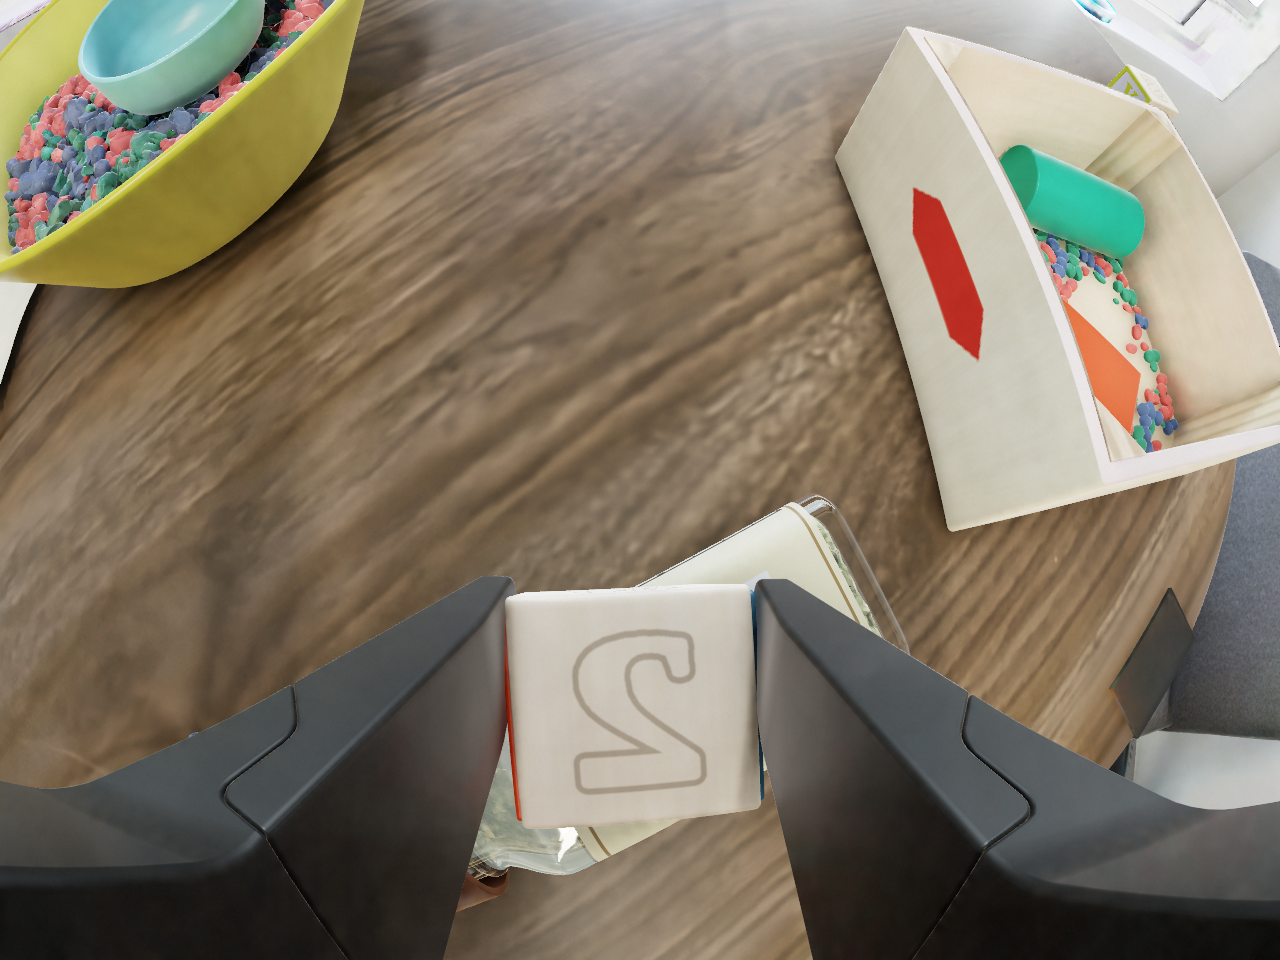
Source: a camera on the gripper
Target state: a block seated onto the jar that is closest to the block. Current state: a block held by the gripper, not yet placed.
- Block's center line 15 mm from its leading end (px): x=623, y=690
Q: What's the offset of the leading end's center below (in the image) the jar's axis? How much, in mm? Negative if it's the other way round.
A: -5
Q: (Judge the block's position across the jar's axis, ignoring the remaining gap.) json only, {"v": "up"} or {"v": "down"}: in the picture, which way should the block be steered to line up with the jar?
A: {"v": "down"}
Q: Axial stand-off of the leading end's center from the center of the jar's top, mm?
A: Unclear when looking along the axis: about 0 to 8 mm. A look from the side would help.
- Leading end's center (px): x=616, y=676
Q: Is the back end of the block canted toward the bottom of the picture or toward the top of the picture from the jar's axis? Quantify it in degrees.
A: 3° down
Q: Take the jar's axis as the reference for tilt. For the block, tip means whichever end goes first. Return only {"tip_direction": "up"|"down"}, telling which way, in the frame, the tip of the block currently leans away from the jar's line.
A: {"tip_direction": "up"}
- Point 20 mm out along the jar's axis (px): x=684, y=725
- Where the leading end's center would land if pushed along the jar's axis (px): x=615, y=675
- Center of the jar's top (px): x=664, y=705
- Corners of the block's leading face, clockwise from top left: x=517, y=592, x=704, y=583, x=712, y=751, x=528, y=764
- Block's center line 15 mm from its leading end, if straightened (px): x=623, y=686
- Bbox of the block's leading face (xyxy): [517, 583, 712, 764]
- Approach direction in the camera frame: [-0.10, 0.22, 0.97]
